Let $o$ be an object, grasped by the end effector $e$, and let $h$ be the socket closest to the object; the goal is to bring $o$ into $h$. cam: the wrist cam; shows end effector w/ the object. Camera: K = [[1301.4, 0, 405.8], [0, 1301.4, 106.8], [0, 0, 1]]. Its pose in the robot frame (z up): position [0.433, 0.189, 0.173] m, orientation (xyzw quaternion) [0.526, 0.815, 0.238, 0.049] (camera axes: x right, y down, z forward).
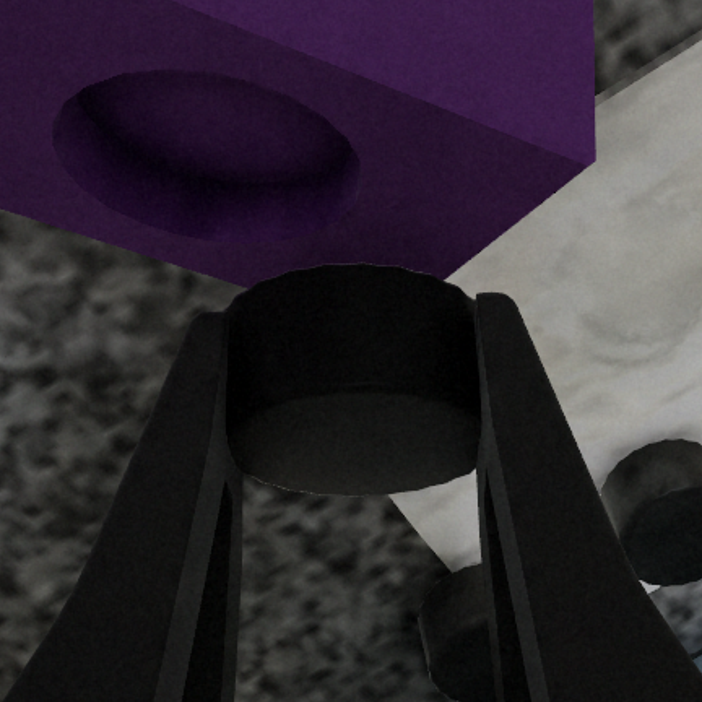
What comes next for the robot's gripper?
Swing the object's back end 6.7° to the left, pivoting on its leading end. Shift the object 17 mm to the left and 6 mm nearer to the camera. Then push it straight in.
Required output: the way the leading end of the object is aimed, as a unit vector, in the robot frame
[-0.44, -0.10, -0.89]
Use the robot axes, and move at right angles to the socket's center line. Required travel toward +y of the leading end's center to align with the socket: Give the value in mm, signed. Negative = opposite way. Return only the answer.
-18
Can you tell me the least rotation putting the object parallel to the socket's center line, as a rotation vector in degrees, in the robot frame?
[5, 4, -3]
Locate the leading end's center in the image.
(353, 325)
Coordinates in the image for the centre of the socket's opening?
(208, 164)
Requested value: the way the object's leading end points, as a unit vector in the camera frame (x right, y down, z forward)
[-0.04, -0.80, 0.60]
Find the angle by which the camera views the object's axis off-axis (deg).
62.3°
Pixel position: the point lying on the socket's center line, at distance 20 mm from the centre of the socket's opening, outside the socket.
(172, 343)
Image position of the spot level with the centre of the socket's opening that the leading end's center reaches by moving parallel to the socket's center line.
(365, 218)
